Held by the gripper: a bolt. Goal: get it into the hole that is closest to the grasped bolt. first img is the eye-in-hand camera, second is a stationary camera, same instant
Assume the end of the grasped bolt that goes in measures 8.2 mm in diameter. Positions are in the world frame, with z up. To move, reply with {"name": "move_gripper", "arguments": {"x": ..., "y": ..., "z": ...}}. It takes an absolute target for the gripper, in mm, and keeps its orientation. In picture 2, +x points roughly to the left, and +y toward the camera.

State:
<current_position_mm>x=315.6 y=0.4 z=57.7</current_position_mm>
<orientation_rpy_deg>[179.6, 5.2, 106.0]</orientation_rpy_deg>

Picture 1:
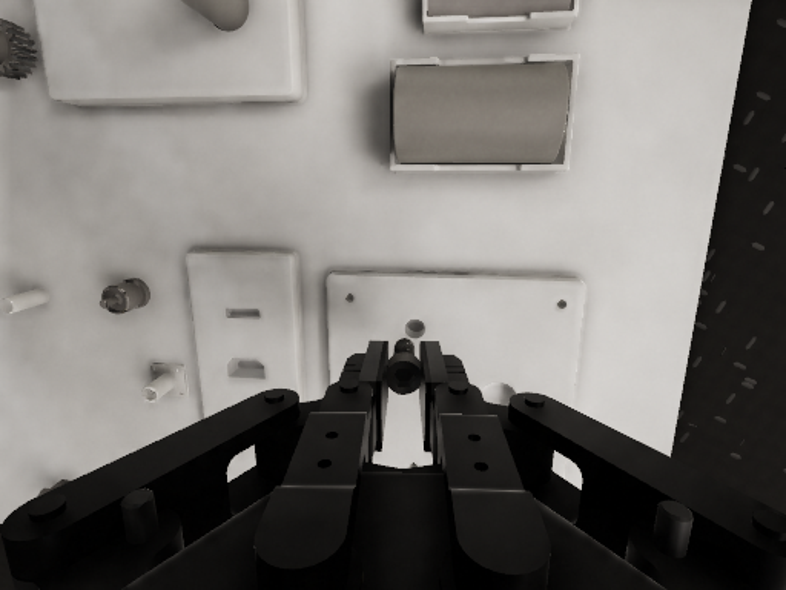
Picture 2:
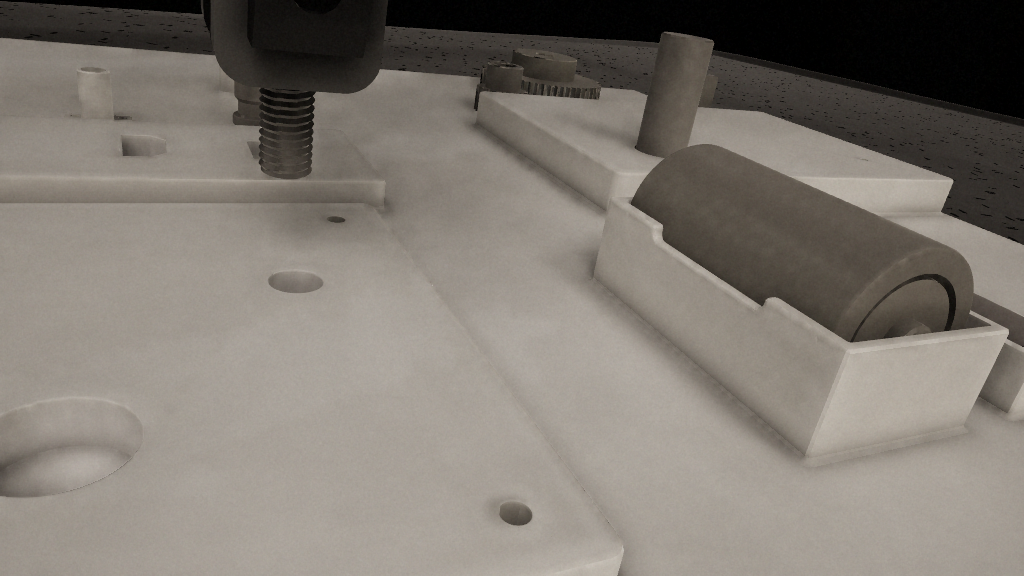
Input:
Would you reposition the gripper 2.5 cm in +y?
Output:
{"name": "move_gripper", "arguments": {"x": 315.6, "y": 25.4, "z": 57.7}}
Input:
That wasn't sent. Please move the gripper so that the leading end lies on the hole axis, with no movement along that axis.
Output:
{"name": "move_gripper", "arguments": {"x": 313.2, "y": 2.7, "z": 57.7}}
